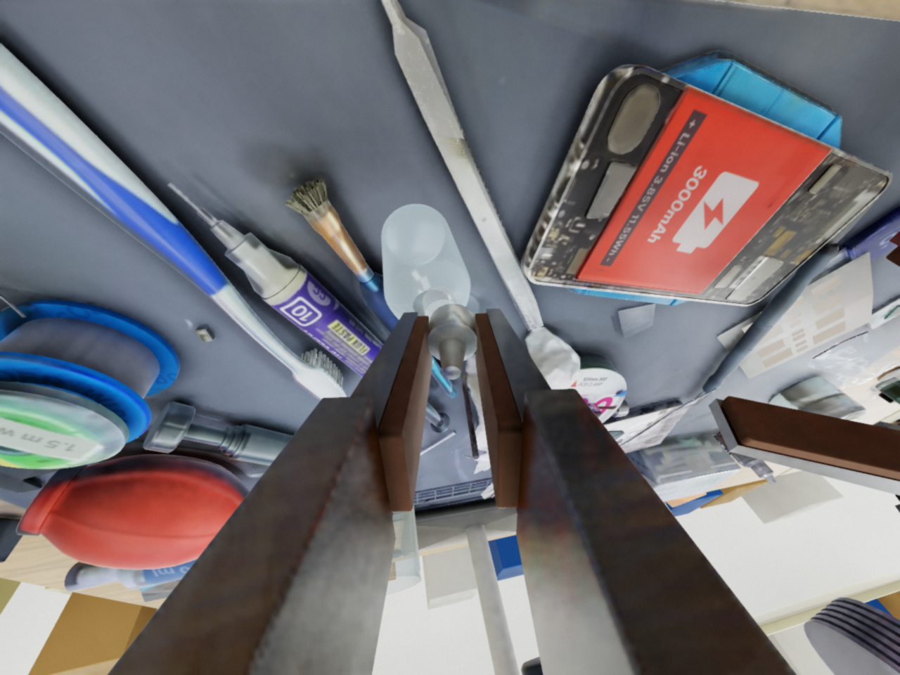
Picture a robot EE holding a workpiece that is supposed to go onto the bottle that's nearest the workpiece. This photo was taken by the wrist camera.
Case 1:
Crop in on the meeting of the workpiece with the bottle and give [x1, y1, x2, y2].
[380, 260, 540, 420]
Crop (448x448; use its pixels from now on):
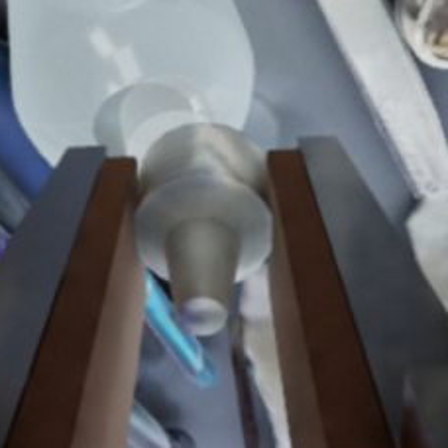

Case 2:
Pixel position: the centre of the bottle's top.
[173, 149]

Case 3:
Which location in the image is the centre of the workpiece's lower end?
[204, 179]

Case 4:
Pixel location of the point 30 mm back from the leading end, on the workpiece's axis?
[198, 416]

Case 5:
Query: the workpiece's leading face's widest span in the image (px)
130 px

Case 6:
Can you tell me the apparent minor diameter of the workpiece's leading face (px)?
109 px

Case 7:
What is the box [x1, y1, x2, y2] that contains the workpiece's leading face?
[139, 122, 269, 231]

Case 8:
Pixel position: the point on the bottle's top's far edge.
[184, 182]

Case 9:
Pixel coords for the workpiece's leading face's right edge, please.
[269, 166]

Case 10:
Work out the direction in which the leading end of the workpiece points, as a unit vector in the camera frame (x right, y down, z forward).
[0.02, -0.59, 0.81]

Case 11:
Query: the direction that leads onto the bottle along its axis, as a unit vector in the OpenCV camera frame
[-0.19, -0.68, 0.71]

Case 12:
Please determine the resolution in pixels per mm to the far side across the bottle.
7.6

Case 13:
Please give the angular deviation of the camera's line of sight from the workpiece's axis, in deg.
34°

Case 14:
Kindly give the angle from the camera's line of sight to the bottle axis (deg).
40°

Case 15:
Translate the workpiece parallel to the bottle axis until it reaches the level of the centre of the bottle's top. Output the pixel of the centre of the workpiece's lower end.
[195, 149]

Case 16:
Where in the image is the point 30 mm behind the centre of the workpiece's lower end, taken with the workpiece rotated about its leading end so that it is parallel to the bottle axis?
[285, 443]

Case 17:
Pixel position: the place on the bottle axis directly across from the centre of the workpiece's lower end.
[182, 178]

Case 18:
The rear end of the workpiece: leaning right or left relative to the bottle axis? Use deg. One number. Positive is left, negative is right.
10

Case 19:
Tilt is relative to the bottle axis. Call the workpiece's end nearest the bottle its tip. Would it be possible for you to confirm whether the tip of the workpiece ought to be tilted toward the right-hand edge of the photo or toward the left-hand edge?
It ought to be tilted toward the left-hand edge.

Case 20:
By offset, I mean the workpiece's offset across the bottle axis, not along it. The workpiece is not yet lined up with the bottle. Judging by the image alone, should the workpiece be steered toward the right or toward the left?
Toward the left

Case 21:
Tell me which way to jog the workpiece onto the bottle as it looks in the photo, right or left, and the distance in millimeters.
Left, 2 millimeters

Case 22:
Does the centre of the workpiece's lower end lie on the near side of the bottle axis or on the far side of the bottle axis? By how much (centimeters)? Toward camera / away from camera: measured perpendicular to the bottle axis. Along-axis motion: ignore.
Far side, 0.1 cm

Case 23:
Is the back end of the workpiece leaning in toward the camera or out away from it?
toward

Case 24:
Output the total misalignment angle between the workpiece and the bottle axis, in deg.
15°
